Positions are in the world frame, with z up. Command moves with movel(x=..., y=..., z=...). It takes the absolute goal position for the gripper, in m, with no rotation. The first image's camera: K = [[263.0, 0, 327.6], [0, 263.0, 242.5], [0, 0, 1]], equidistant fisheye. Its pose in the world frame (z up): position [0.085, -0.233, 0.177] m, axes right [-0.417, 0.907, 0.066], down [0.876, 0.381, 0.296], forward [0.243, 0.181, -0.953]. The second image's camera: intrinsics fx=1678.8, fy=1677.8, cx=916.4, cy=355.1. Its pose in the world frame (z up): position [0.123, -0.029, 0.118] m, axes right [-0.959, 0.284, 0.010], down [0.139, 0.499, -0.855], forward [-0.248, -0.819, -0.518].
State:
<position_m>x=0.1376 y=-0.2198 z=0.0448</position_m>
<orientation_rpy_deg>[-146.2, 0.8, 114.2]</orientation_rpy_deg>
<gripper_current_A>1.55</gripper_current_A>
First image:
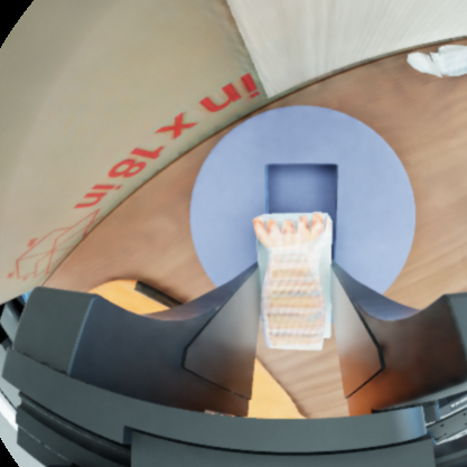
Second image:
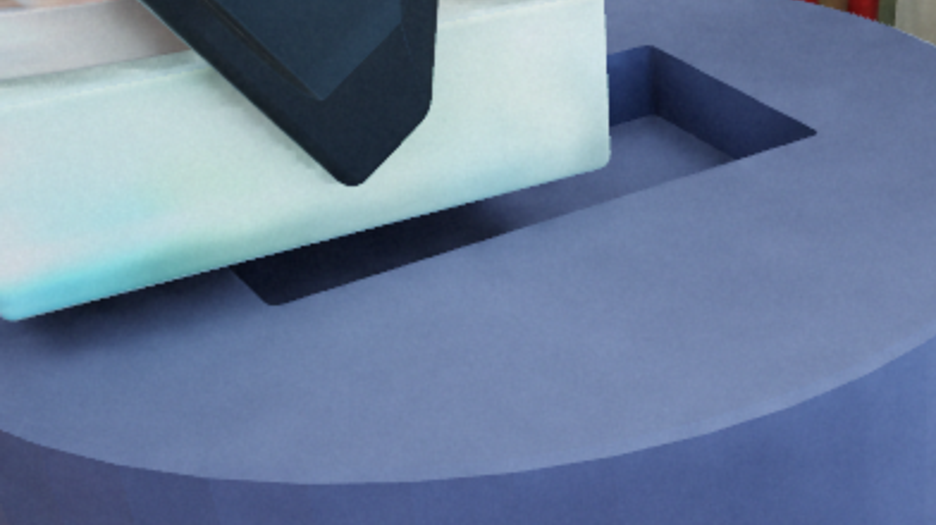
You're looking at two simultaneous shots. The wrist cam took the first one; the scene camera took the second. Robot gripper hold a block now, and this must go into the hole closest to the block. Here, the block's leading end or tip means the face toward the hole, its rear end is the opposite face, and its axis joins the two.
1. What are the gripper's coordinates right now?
x=0.1376 y=-0.2198 z=0.0448
